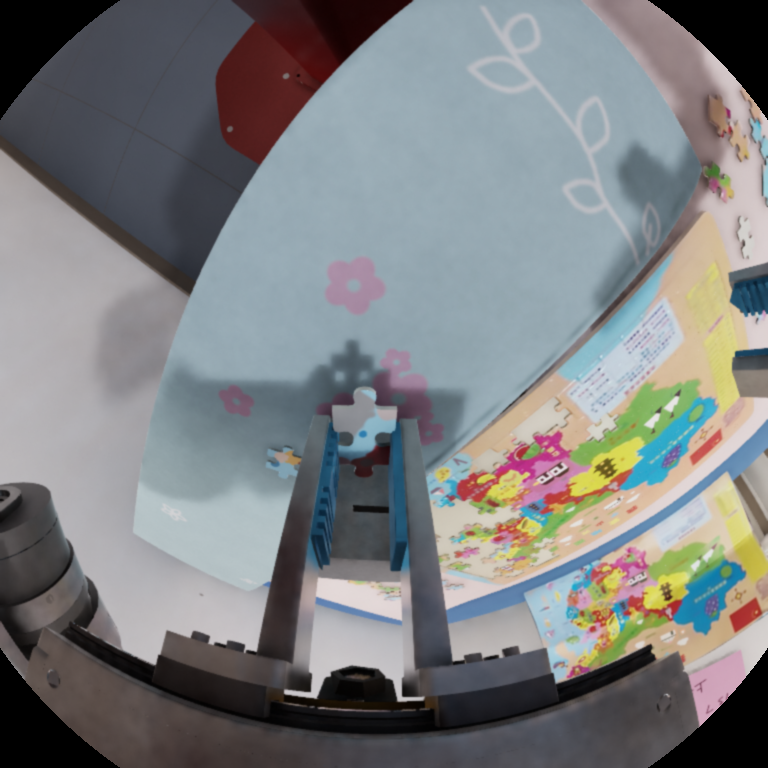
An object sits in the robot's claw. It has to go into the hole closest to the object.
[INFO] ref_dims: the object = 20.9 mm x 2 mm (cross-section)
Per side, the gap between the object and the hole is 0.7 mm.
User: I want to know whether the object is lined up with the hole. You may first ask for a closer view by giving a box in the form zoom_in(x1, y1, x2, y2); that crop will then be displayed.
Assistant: zoom_in(250, 360, 470, 580)
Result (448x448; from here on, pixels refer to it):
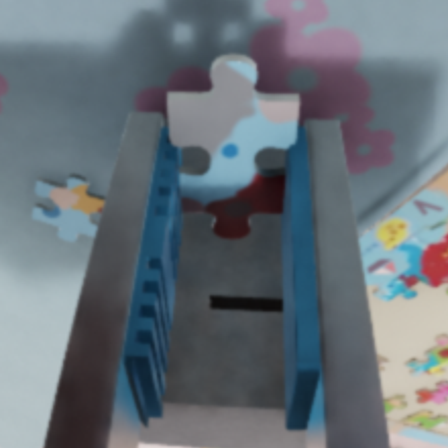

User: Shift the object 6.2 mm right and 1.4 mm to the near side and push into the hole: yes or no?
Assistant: No. Turn the object 3° clockwise, as seen from its rear end. Then make that move, and guide it straight in.

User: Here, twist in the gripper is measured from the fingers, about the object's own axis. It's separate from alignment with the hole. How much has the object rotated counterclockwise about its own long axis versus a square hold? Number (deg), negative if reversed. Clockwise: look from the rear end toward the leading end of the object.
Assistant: 2

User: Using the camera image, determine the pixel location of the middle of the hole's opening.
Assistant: (260, 304)

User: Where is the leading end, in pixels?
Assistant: (231, 236)

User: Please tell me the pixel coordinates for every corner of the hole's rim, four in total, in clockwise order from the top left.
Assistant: (209, 295), (312, 299), (312, 312), (208, 308)

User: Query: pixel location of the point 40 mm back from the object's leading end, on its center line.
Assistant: (234, 67)

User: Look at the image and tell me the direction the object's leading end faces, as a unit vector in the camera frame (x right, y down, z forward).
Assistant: [-0.05, 0.83, 0.56]

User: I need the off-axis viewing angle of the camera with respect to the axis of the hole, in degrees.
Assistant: 32°

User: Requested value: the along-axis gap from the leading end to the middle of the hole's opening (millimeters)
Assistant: 22.3 mm

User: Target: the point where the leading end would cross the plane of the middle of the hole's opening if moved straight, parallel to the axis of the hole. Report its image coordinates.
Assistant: (232, 298)

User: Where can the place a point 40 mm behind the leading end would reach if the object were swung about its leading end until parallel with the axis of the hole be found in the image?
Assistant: (231, 70)

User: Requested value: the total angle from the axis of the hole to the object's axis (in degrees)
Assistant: 1°
